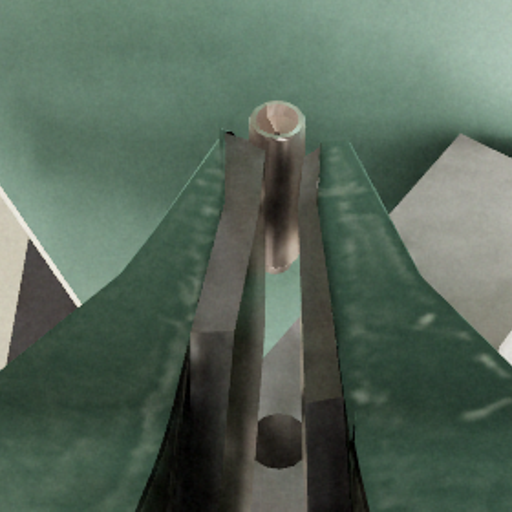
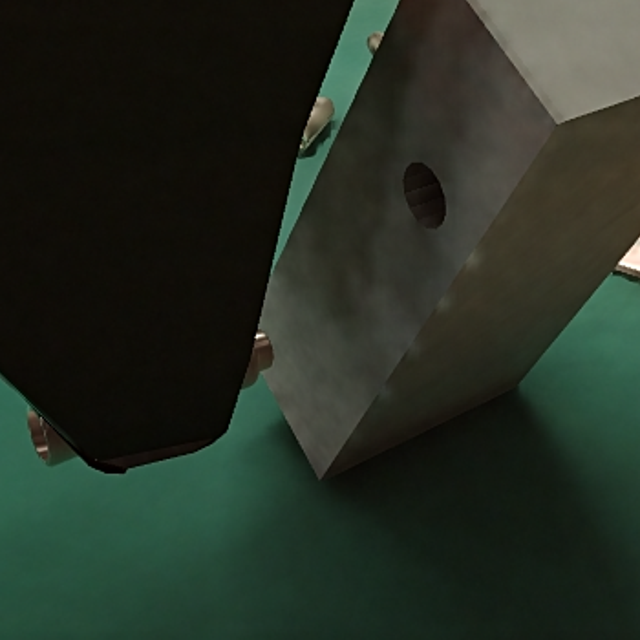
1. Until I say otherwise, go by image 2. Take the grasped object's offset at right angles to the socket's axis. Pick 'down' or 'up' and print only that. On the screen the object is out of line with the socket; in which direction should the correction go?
up

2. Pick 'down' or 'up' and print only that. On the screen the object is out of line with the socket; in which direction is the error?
down

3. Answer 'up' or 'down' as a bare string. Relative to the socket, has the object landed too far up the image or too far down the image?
down

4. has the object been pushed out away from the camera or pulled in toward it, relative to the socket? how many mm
pushed out away from the camera, 4.5 mm
